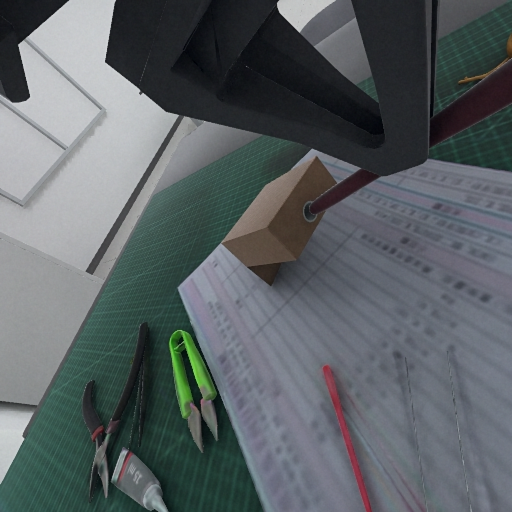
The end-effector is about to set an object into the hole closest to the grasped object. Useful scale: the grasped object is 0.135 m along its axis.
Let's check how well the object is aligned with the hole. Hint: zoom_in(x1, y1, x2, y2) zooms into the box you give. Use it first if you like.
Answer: zoom_in(280, 140, 380, 240)
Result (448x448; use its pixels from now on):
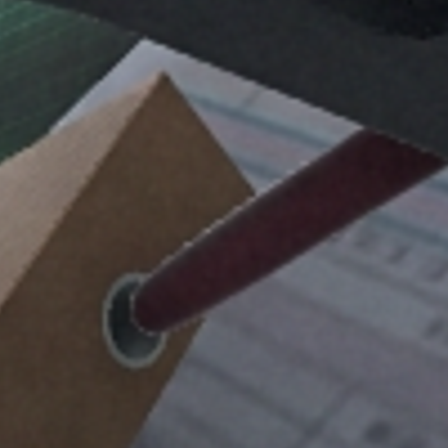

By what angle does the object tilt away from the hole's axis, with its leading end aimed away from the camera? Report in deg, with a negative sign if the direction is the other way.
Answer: 8

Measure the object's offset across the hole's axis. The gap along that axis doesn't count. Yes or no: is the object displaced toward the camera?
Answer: Yes

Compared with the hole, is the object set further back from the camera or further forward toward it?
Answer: Further forward

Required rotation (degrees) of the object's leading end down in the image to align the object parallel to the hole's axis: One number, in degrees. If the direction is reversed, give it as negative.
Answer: -9

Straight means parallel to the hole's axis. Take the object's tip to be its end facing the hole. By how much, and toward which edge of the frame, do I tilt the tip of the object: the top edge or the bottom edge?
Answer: 9° toward the top edge
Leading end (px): [145, 312]
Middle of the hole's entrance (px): [136, 320]
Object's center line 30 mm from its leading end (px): [325, 196]
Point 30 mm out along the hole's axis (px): [350, 245]
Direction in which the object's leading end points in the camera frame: [-0.36, 0.20, 0.91]
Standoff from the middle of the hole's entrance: 4.3 mm
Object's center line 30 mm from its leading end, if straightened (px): [371, 233]
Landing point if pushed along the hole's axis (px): [119, 321]
